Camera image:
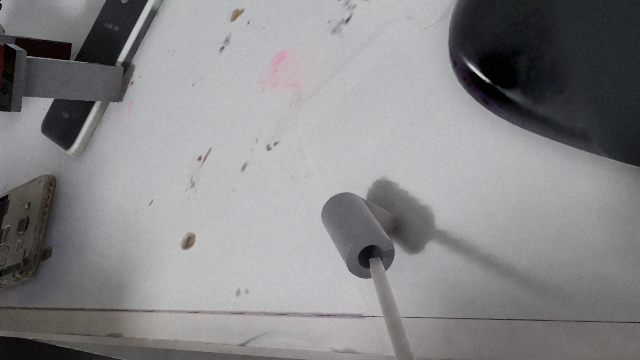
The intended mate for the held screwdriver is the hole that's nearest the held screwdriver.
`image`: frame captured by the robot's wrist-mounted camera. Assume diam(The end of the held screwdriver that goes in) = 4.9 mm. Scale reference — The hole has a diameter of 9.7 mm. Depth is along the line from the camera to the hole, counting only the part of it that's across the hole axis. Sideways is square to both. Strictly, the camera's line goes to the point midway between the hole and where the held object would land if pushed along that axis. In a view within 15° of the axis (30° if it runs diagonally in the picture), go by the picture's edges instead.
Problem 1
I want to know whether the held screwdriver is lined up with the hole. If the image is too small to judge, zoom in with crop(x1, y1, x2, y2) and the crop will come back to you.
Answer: crop(320, 170, 440, 290)
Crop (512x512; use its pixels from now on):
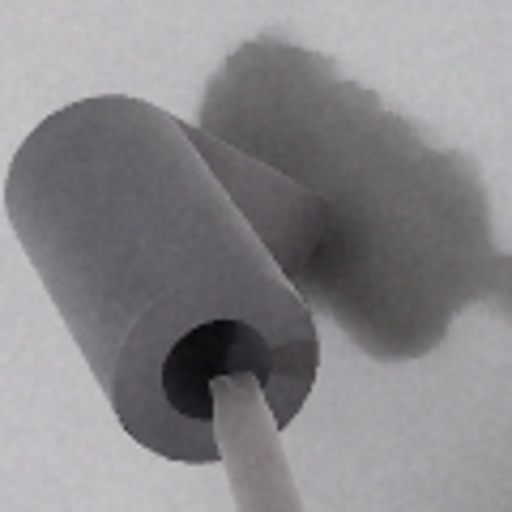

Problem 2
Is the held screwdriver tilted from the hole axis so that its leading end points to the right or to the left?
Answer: Right

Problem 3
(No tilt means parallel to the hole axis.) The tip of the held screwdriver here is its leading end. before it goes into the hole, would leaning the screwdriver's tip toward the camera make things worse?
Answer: no

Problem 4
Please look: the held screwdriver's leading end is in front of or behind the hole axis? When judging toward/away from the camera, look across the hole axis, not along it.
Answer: In front

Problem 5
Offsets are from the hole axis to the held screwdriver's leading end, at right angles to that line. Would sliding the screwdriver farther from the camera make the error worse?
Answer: No

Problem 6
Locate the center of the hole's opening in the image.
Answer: (216, 370)

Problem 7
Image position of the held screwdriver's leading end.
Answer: (228, 378)

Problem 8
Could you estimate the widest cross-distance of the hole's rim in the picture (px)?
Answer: 115 px

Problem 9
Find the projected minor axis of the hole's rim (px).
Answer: 94 px

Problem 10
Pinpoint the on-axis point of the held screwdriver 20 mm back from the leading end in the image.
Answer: (259, 473)

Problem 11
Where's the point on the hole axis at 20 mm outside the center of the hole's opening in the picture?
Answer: (296, 496)

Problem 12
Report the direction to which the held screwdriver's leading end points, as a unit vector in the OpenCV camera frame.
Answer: [-0.04, -0.26, 0.97]

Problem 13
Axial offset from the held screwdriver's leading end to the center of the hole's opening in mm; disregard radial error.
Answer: 6 mm

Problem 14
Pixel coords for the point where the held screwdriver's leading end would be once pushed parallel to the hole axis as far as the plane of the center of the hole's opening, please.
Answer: (207, 344)
